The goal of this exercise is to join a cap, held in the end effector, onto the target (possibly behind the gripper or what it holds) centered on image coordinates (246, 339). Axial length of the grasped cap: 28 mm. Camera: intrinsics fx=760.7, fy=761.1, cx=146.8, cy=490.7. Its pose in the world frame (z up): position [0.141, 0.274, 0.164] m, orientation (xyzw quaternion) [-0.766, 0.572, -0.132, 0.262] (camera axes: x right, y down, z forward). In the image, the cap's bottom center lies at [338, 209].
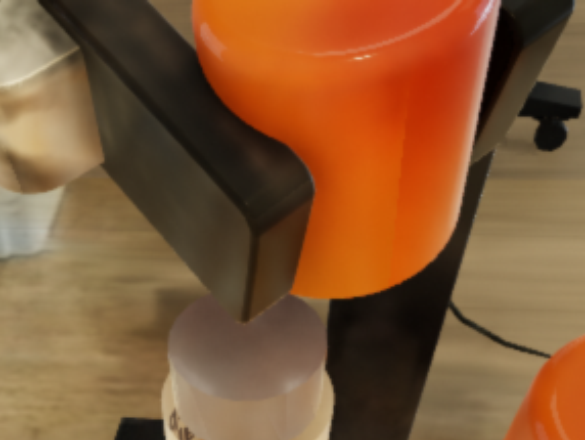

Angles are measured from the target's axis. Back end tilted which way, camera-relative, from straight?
Toward the camera.
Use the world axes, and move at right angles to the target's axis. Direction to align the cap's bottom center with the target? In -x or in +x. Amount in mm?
6 mm -x
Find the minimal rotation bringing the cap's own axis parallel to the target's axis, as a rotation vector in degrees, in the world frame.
[4, 11, 0]
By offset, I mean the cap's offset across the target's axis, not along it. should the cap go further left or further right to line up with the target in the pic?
further left
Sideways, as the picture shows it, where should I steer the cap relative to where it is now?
Further left
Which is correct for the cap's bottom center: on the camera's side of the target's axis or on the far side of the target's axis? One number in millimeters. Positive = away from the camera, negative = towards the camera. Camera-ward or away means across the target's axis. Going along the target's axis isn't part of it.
4
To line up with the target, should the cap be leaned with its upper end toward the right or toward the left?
Its upper end should be leaned toward the right.
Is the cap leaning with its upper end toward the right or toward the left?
Its upper end is leaning toward the left.
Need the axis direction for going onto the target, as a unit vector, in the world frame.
[0.00, 0.00, -1.00]
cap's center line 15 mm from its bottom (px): [338, 97]
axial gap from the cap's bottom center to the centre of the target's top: 17 mm
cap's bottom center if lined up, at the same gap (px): [248, 232]
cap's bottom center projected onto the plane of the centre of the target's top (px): [324, 318]
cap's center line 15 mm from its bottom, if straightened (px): [354, 80]
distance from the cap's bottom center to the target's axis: 11 mm
